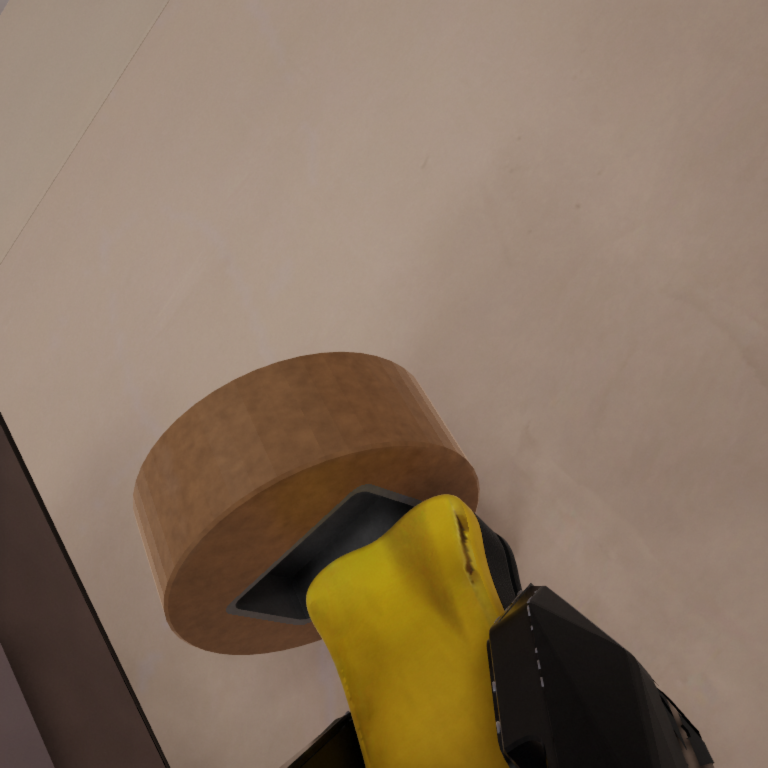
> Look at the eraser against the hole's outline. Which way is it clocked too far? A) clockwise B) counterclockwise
A
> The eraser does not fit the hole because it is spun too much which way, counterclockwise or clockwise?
clockwise
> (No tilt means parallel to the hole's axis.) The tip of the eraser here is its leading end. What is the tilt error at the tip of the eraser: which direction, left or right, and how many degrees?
Right, 5°
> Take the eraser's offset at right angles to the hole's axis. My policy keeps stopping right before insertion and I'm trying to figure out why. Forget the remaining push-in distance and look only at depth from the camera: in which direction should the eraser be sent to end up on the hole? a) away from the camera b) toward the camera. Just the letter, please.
a
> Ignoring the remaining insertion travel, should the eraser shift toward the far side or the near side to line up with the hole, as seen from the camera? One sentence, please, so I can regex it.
It should shift toward the far side.
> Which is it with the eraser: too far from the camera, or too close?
Too close to the camera, 3 mm.
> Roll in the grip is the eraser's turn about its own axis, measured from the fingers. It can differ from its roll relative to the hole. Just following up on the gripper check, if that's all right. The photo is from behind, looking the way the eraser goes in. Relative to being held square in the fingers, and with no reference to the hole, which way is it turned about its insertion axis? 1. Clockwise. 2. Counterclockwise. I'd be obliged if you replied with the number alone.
1
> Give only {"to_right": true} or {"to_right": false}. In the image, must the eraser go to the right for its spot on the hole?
{"to_right": false}
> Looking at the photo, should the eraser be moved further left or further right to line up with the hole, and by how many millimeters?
Further left, 13 mm
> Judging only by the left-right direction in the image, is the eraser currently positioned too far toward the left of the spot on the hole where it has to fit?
No
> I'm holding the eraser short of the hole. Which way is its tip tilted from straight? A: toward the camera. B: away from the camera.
B
